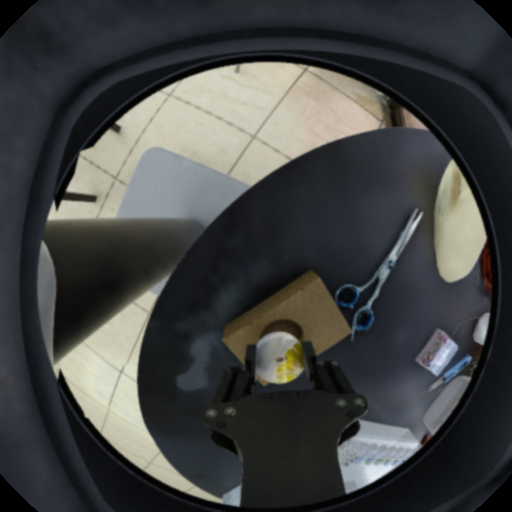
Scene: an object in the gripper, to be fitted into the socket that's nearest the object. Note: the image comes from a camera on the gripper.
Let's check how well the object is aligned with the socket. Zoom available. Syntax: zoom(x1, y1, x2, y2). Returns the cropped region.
zoom(230, 290, 330, 390)
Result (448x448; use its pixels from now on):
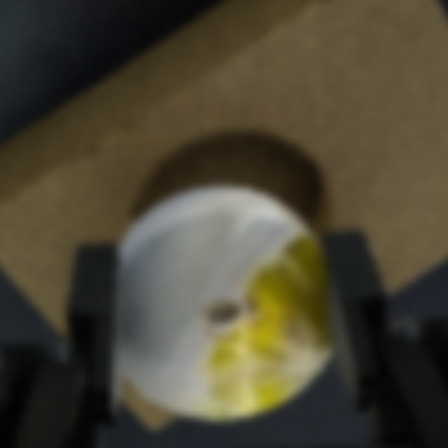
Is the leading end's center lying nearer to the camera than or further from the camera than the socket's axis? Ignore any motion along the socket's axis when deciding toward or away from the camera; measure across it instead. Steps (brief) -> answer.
Leading end at (218, 287), socket at (233, 221)
Gap along the axis ≈ 19.5 mm
Pushed straight in, it lands at (207, 236)
Its miss has a component of 9.2 px further from the camera
Scale that way ≈ 4.08 px/mm
Offset = 9.2 / 4.08 = 2.3 mm
Answer: further
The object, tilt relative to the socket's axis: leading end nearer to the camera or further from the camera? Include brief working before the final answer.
If it were straight, the object would be seen about 34° from end-on
It's seen about 19° from end-on
Its back end leans 34 - 19 = 15° nearer to the camera, so its leading end points further from the camera
Answer: further
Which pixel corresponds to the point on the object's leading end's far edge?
(241, 380)
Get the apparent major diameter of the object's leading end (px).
215 px
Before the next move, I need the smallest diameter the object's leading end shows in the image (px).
195 px
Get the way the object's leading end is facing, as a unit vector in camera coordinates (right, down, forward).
[0.04, 0.10, 0.99]
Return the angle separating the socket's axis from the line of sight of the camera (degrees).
31°
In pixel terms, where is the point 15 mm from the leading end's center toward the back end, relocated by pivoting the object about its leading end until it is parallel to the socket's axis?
(228, 332)
